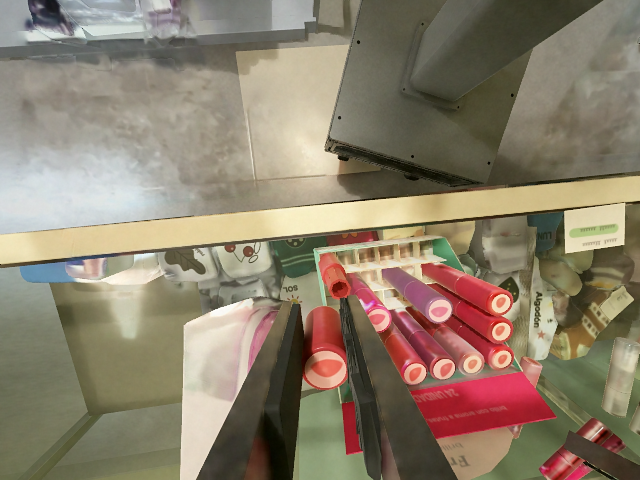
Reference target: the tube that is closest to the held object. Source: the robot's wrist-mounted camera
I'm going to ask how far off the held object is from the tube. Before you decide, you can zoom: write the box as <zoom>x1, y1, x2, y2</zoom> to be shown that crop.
<zoom>250, 250, 380, 380</zoom>
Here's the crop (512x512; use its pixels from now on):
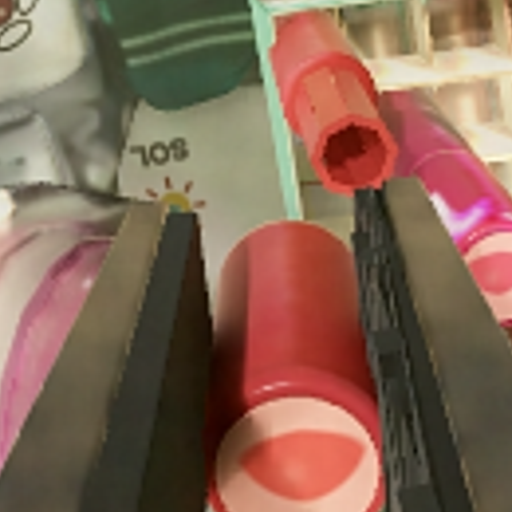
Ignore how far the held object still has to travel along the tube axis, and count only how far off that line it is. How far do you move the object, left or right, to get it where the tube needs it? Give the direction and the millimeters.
12.9 mm right
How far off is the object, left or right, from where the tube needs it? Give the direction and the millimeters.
12.9 mm left
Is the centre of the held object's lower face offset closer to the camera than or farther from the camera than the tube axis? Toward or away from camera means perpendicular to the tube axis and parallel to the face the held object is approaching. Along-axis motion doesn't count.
farther
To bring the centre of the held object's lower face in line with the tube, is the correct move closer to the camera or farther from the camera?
closer
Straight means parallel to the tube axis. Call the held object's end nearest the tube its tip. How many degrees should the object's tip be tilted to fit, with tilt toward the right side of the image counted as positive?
-4°
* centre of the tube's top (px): (354, 155)
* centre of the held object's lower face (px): (290, 285)
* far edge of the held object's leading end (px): (310, 349)
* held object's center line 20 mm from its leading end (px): (294, 394)
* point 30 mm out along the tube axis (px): (397, 252)
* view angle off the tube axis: 23°
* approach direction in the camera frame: [-0.07, -0.15, 0.99]
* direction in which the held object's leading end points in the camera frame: [0.00, -0.16, 0.99]
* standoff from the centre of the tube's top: 26.4 mm
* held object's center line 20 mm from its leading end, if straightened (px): (309, 392)
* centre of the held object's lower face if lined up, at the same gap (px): (390, 237)
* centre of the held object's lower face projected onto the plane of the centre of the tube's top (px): (273, 194)
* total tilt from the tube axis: 4°
